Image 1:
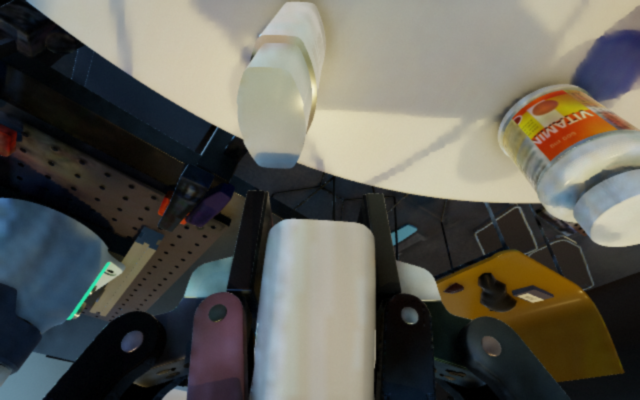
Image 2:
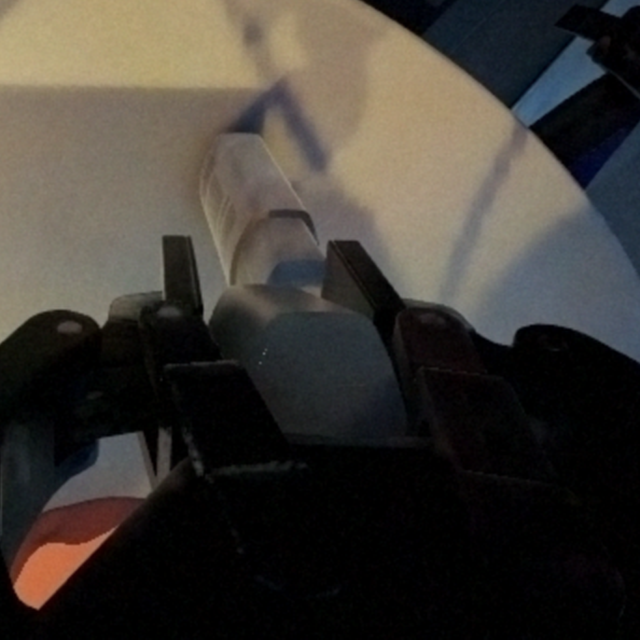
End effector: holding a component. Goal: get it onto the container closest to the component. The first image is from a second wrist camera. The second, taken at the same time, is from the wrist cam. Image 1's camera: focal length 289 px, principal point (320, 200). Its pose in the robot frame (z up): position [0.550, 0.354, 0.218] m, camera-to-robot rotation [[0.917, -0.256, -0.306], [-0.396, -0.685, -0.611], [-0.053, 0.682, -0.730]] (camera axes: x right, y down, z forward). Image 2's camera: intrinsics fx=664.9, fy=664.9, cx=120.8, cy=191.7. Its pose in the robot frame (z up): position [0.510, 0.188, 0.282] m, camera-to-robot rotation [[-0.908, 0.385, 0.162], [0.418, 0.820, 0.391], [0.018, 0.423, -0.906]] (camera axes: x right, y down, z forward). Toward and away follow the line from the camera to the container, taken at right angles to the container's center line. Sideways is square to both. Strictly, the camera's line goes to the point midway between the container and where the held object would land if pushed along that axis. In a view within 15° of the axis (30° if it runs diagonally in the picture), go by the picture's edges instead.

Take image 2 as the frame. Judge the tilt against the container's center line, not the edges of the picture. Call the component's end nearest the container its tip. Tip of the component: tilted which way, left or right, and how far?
10° to the left

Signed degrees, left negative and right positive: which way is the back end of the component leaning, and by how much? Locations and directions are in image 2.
+10°

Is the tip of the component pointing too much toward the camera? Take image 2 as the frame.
No

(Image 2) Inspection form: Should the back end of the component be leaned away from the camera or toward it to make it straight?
The back end should be leaned 26° away from the camera.

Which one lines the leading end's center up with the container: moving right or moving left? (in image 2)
Right

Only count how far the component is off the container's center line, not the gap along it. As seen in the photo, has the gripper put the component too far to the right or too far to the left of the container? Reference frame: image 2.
It has put it too far to the left.

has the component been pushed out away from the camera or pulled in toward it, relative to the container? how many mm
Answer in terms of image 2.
pulled in toward the camera, 19.3 mm

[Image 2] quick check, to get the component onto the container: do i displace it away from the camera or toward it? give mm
away from the camera, 19.3 mm

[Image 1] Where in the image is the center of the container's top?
(272, 124)

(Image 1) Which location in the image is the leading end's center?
(320, 241)

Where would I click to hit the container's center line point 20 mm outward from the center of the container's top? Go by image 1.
(261, 156)

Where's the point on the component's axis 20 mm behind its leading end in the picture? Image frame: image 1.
(316, 317)

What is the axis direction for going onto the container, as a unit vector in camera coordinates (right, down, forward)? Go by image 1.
[0.05, -0.68, 0.73]

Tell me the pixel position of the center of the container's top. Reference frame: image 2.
(294, 320)

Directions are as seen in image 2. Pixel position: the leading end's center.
(260, 385)

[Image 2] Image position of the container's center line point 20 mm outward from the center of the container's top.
(314, 365)

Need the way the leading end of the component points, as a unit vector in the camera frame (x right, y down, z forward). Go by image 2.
[-0.02, 0.04, 1.00]

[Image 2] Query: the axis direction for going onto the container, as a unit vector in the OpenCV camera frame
[-0.02, -0.42, 0.91]

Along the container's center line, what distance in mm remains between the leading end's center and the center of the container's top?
42.1 mm

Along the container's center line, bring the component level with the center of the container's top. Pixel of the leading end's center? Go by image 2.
(229, 283)

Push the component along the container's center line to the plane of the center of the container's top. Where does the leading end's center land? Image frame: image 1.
(326, 156)

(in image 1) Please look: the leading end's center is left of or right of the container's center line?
Right

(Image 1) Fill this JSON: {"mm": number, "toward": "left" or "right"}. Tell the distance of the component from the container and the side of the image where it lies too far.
{"mm": 22.0, "toward": "right"}
